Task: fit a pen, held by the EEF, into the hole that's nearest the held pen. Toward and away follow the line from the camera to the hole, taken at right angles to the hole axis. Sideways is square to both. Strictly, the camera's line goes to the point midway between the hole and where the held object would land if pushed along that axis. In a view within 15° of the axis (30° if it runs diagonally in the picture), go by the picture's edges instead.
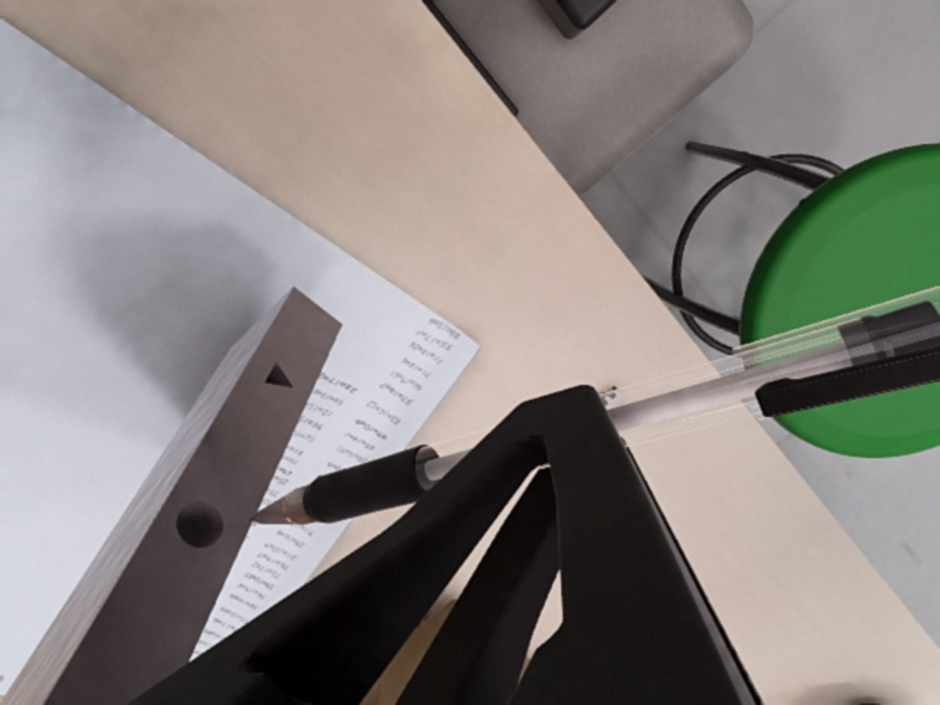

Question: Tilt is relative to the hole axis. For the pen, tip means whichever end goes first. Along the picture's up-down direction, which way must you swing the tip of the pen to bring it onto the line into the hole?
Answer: Downward
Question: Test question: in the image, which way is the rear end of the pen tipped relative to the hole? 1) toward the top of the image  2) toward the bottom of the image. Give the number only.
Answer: 2
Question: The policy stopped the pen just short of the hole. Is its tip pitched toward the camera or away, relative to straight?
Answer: Its tip is pitched toward the camera.
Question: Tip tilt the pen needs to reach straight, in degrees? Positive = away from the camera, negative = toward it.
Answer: +3°
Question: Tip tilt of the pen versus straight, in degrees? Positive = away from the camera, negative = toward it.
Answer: -3°
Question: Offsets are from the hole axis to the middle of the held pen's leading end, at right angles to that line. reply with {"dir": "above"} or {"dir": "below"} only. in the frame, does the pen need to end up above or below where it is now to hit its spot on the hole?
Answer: {"dir": "above"}
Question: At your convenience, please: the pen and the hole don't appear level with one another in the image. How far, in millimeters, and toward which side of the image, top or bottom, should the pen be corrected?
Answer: Toward the top, 6.1 mm
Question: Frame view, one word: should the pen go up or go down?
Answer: up
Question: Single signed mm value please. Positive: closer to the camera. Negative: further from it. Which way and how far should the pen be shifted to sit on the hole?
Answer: 4.7
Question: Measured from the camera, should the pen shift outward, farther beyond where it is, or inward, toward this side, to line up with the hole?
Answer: Inward
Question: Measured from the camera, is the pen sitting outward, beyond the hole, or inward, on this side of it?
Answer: Outward
